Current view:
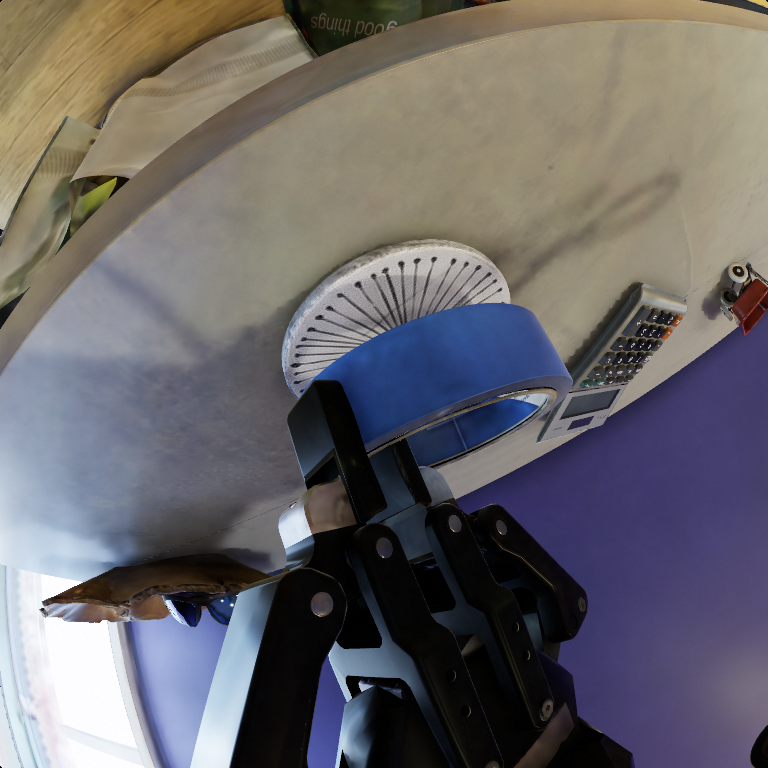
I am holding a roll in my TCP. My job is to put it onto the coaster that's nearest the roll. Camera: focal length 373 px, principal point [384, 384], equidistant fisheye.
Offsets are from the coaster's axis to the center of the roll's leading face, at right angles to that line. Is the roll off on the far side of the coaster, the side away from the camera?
No
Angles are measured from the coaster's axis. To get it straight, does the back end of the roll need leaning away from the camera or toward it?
Toward the camera
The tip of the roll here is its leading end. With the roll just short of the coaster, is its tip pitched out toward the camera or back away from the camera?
Out toward the camera
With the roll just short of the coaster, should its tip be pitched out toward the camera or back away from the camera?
Back away from the camera
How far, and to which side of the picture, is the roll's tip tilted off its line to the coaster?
4° to the right
